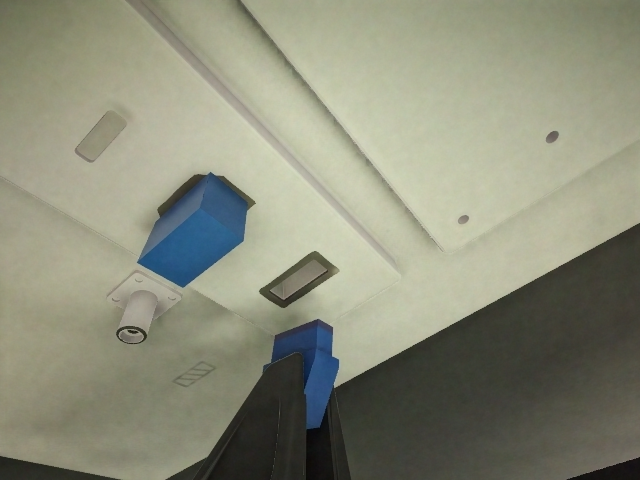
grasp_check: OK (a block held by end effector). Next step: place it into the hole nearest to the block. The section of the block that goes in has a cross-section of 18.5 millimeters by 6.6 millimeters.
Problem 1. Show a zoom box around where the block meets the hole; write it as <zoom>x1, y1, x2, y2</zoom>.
<zoom>240, 220, 380, 360</zoom>
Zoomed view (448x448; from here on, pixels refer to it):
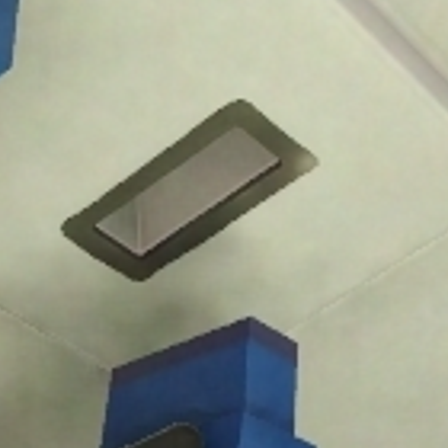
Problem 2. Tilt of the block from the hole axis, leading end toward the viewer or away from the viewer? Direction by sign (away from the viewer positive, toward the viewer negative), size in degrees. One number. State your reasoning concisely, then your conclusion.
If it were straight, the block would be seen about 53° from end-on
It's seen about 65° from end-on
Its tail end leans 65 - 53 = 12° away from the viewer, so its leading end points toward the viewer
Answer: -12
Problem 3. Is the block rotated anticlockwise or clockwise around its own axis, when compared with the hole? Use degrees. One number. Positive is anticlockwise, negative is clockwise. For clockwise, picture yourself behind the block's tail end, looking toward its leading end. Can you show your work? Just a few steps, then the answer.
Across its leading end, its midline runs from [177, 343] to [226, 368]
Matched to the hole, that would run from [179, 342] to [224, 369]
So it's rolled about 4° anticlockwise
Answer: 4
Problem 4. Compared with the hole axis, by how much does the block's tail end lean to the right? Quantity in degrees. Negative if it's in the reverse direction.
-11
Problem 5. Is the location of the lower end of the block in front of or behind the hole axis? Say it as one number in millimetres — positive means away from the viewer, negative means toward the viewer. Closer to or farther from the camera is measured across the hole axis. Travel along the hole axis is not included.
7.9
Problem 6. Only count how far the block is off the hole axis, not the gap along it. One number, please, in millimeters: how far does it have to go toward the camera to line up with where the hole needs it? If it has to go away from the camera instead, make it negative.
+7.9 mm
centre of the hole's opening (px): [186, 196]
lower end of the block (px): [202, 356]
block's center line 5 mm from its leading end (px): [197, 407]
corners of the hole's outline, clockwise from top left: [88, 228], [237, 123], [286, 164], [140, 263]
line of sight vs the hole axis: 45°
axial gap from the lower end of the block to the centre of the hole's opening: 13.3 mm
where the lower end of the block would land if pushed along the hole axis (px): [190, 251]
